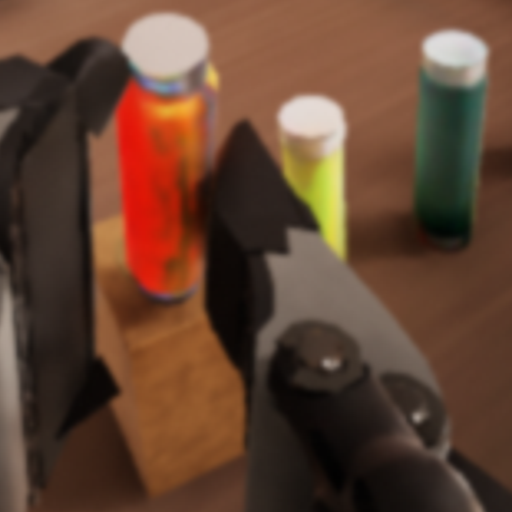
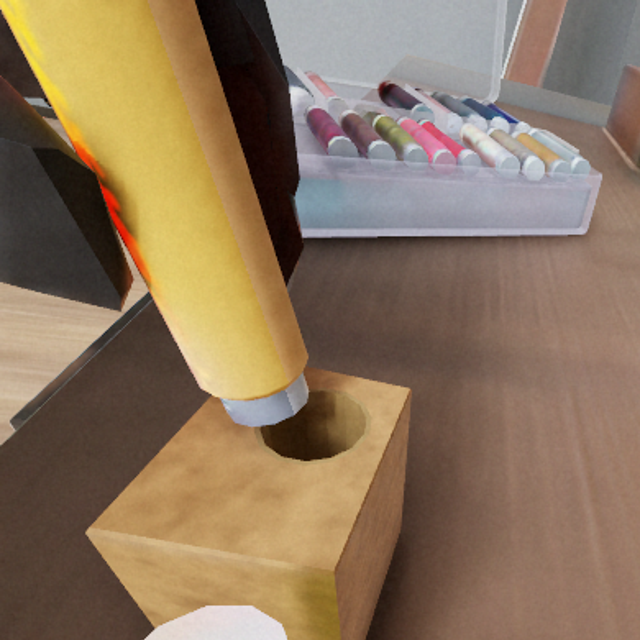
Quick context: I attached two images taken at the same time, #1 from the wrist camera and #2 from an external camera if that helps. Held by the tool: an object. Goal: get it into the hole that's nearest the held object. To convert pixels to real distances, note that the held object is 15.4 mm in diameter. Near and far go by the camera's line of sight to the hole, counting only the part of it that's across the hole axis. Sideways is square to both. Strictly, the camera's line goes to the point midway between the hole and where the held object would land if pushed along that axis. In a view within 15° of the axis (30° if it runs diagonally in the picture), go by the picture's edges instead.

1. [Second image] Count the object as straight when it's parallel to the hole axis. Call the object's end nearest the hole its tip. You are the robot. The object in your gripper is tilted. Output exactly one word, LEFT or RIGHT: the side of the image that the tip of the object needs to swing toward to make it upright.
LEFT
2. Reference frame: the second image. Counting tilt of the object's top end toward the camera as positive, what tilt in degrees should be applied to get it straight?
6.2°
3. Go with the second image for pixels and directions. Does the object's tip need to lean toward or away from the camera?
It needs to lean away from the camera.
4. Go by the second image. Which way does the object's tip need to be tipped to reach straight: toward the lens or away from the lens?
Away from the lens, by 6.2°.
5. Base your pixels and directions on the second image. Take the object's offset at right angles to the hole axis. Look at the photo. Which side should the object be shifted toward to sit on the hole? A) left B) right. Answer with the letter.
B
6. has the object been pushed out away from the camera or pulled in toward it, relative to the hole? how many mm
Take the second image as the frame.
pushed out away from the camera, 5 mm
